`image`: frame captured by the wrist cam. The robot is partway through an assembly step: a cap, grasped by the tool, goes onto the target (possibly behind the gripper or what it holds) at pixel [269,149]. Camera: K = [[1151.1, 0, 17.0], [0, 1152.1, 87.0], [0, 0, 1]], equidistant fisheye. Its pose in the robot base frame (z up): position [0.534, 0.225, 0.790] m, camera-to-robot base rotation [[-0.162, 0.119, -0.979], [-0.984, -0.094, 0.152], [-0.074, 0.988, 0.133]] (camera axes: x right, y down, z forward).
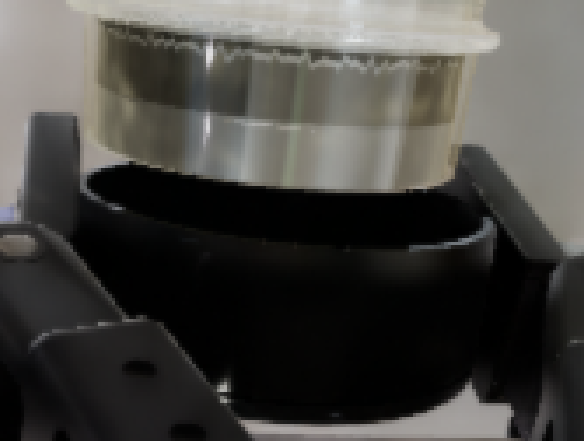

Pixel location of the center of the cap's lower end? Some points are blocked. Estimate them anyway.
(285, 196)
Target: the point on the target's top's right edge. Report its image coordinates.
(454, 170)
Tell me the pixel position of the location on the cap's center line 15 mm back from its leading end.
(272, 309)
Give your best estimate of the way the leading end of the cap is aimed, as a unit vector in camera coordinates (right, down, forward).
[0.07, -0.99, -0.12]
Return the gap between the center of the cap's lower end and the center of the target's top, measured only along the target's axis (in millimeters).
5
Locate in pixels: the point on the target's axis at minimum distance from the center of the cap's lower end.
(265, 189)
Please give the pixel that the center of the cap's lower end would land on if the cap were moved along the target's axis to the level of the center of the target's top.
(290, 156)
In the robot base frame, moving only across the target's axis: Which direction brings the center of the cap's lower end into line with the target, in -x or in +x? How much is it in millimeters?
Can't tell exactly from this view: somewhere between 10 mm -x and 1 mm +x. A closer look or another angle would help.
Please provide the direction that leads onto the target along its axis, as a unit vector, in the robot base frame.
[0.00, 0.00, -1.00]
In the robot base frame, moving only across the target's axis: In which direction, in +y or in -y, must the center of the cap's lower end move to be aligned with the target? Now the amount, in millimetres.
3 mm +y
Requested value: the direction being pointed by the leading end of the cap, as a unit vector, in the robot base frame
[-0.02, 0.00, -1.00]
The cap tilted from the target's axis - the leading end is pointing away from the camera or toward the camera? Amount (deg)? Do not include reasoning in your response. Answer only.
1° away
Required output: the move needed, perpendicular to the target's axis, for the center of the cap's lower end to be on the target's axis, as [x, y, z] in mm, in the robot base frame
[-3.5, 2.5, 0.0]
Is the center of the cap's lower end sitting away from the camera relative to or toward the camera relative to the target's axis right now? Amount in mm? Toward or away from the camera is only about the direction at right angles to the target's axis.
Can't tell exactly from this view: probably between 9 mm toward and 3 mm away. I'd look again from closer, or from another side.
